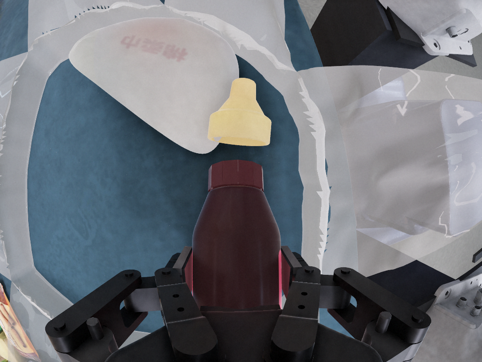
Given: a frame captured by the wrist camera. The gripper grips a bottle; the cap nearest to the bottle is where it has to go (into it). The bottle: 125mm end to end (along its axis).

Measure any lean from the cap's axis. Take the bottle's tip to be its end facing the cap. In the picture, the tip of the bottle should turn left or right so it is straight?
right

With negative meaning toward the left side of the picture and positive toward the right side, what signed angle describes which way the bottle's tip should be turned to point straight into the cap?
+5°

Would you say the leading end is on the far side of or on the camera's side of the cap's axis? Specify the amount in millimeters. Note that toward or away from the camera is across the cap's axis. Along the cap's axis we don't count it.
Unclear from this view: somewhere between 7.0 mm to the camera's side and 15.0 mm to the far side. I'd look again from closer, or from another side.

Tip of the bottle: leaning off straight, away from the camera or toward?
Away

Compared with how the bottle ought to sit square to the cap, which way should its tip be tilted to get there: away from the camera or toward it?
Toward it
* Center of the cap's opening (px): (238, 141)
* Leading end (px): (235, 170)
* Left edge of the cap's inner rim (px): (210, 139)
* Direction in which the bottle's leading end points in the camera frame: [-0.01, -0.96, 0.29]
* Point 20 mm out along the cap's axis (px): (235, 170)
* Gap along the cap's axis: 19.7 mm
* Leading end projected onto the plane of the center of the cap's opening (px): (238, 141)
